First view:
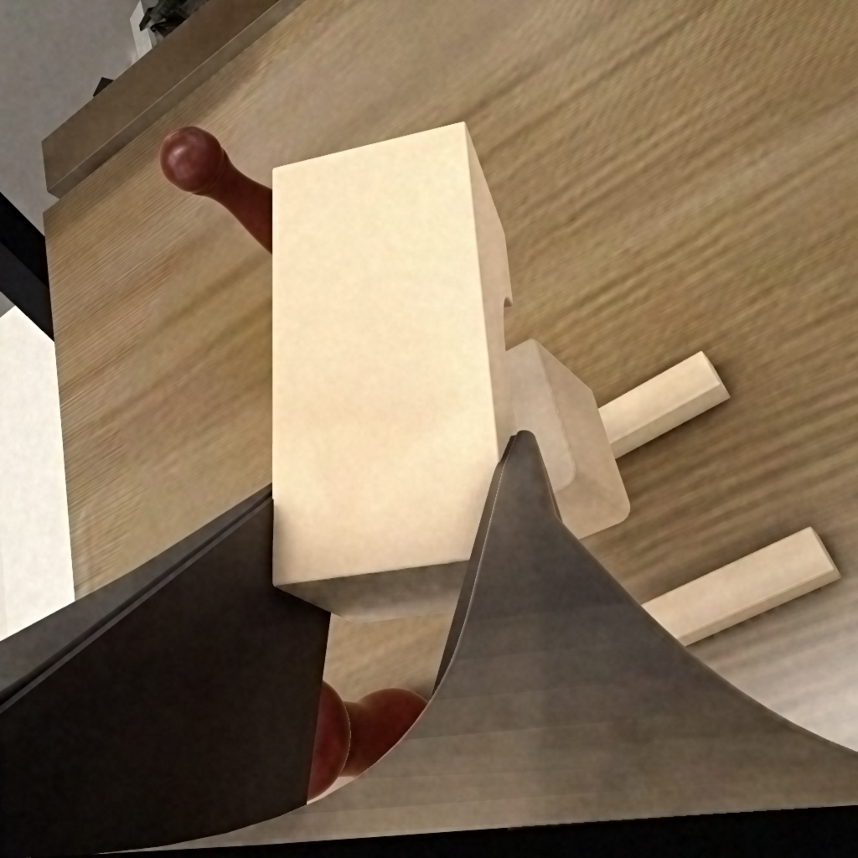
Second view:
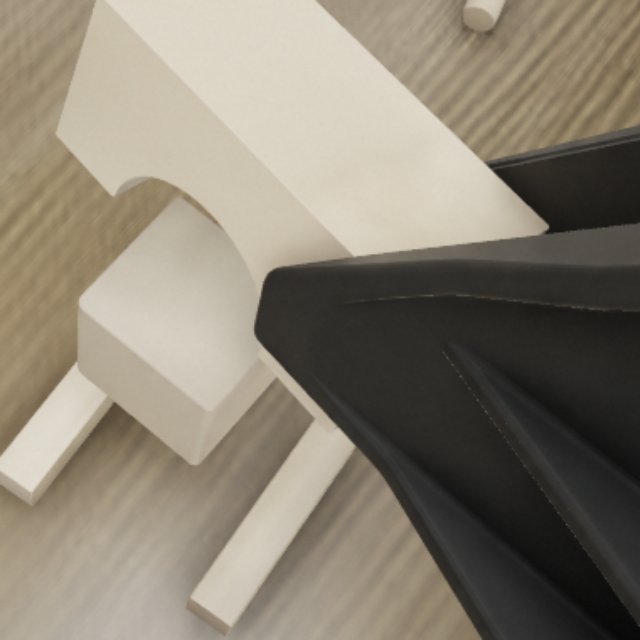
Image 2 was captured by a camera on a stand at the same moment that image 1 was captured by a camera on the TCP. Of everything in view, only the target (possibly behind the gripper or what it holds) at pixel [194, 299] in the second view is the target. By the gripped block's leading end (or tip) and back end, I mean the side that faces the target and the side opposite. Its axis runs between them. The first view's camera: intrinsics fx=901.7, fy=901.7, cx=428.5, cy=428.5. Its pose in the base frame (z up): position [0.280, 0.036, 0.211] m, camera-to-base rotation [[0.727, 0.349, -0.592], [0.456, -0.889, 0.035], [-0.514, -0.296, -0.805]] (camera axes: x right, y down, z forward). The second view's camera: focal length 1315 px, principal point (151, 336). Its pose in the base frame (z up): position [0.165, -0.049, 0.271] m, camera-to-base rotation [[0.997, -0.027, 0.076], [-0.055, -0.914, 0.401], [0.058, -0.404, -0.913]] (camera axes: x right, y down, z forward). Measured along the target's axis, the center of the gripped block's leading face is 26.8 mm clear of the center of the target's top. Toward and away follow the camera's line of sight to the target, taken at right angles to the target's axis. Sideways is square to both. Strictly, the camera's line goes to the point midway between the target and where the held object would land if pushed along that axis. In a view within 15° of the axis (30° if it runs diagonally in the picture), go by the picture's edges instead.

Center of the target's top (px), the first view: (489, 436)
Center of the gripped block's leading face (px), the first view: (434, 417)
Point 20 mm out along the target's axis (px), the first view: (434, 402)
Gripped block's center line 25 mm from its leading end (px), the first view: (384, 349)
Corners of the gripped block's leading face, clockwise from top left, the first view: (342, 268), (505, 233), (547, 601), (354, 624)
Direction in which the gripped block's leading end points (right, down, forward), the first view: [0.27, 0.35, 0.90]
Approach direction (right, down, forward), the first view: [0.51, 0.30, 0.81]
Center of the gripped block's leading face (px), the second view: (253, 238)
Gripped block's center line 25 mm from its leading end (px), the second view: (312, 128)
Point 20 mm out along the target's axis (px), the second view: (205, 244)
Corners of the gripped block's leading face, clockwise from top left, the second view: (54, 134), (189, 71), (454, 343), (328, 435)
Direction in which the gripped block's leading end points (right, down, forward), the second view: [-0.26, 0.54, 0.80]
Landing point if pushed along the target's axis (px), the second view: (233, 313)
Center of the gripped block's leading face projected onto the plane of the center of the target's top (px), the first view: (509, 462)
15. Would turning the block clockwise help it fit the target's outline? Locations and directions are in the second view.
No.
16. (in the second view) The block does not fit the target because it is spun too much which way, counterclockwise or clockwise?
clockwise
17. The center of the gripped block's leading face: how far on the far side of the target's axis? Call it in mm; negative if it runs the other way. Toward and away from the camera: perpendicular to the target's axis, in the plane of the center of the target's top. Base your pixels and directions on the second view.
-0.8
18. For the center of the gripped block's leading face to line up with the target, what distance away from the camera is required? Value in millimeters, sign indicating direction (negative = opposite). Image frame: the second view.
+0.8
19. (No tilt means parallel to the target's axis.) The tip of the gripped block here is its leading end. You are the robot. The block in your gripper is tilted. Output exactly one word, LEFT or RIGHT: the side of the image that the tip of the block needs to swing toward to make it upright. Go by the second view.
RIGHT
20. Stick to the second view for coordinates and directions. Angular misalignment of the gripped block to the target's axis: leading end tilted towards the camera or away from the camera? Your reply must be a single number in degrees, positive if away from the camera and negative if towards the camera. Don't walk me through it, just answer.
-12
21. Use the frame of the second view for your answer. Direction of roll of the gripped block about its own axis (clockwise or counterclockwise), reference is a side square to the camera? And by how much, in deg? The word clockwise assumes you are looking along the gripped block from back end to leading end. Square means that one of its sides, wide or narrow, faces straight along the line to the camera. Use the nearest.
Clockwise, 24 degrees
